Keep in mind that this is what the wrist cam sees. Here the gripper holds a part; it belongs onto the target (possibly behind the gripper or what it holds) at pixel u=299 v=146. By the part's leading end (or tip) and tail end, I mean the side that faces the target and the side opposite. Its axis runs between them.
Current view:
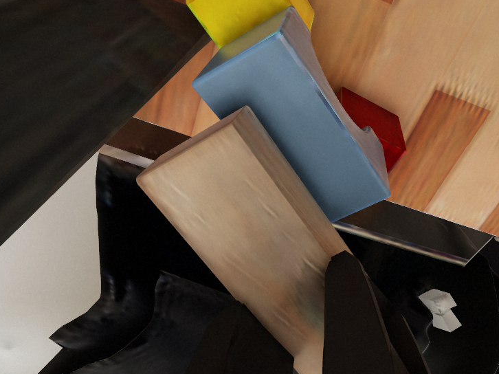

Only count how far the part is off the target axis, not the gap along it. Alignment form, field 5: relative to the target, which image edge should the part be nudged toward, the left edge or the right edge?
Left edge

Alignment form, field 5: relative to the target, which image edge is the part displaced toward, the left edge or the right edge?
Right edge

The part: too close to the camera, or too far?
Too far

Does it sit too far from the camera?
Yes.

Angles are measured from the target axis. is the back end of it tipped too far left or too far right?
left

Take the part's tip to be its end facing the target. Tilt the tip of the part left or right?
Left

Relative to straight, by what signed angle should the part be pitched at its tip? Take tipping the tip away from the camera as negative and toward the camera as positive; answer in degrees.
+9°
